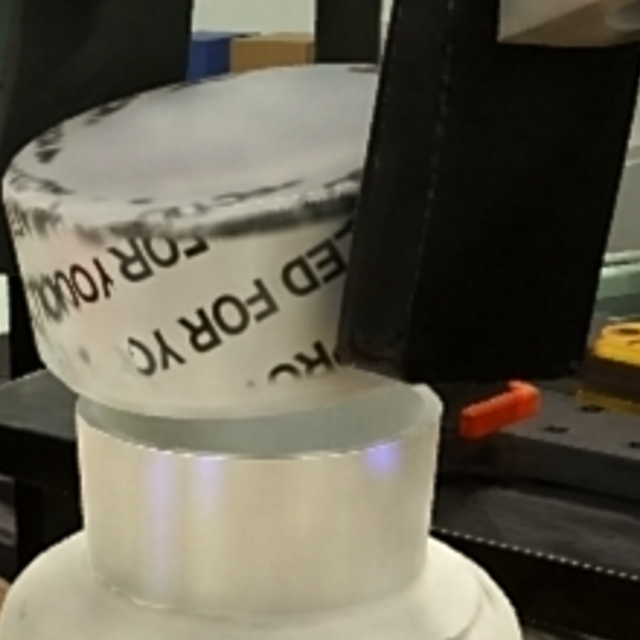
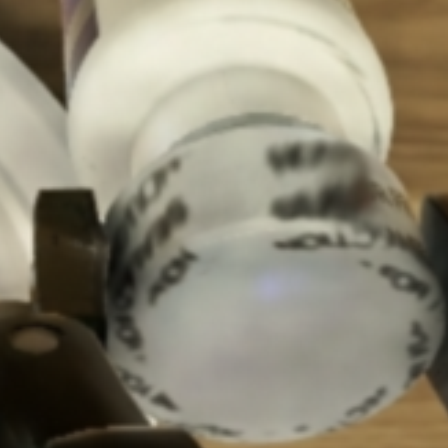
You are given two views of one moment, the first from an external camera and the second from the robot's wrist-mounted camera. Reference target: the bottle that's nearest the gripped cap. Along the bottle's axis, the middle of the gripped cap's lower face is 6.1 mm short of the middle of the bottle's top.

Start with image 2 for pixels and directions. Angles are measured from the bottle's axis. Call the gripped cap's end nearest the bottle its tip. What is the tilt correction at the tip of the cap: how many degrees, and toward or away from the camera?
12° away from the camera

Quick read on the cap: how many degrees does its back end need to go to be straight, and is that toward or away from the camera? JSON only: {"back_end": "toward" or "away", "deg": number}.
{"back_end": "toward", "deg": 12}

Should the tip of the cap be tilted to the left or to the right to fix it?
The tip should be tilted to the left.

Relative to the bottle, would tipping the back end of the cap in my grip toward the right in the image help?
Yes

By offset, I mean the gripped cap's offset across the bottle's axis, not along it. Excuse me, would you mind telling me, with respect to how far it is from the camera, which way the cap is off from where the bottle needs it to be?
Too near the camera

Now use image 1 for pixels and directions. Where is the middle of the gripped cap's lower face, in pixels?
(261, 325)

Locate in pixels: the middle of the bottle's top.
(254, 400)

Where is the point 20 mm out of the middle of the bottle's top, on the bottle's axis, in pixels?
(257, 168)

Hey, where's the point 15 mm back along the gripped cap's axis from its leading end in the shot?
(239, 160)

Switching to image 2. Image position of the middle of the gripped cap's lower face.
(252, 231)

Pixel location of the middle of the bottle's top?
(252, 217)

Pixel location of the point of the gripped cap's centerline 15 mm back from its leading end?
(271, 327)

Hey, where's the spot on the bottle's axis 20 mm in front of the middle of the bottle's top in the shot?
(278, 315)

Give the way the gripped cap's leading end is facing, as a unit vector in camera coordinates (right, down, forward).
[-0.01, -0.62, 0.79]

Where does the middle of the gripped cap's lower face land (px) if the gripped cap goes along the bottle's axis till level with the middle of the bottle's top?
(244, 204)

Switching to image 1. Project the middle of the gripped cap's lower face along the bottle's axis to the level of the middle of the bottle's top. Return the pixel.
(260, 393)
